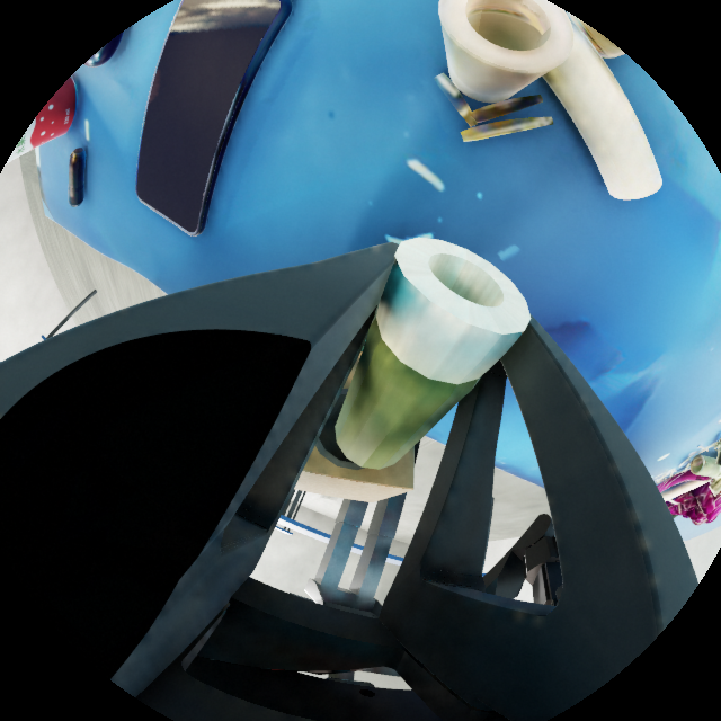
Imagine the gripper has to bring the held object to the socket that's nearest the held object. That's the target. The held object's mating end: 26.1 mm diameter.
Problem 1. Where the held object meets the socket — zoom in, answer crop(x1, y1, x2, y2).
crop(270, 230, 660, 620)
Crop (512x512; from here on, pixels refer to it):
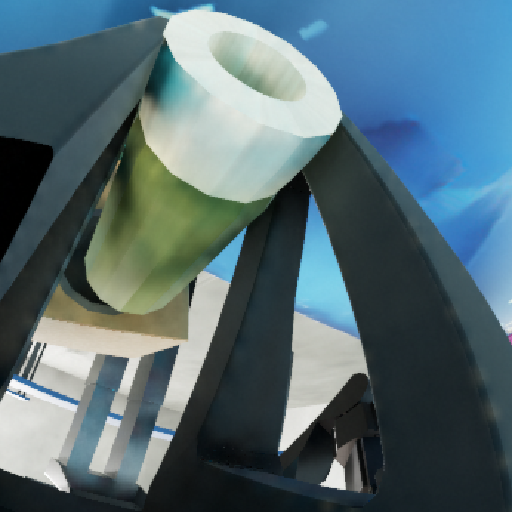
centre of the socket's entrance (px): (107, 259)
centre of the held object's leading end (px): (134, 267)
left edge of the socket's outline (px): (58, 251)
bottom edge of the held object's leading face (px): (135, 314)
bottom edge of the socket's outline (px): (106, 306)
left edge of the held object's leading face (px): (84, 263)
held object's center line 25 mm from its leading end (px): (165, 218)
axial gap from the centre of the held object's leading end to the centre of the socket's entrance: 8.3 mm
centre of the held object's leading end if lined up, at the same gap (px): (117, 247)
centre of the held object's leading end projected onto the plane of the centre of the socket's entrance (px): (122, 277)
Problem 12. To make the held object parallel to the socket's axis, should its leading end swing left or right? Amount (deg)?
7.4° left
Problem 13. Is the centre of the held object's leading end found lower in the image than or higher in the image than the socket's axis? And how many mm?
4.8 mm lower
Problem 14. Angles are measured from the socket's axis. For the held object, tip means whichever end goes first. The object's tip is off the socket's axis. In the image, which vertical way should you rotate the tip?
Up
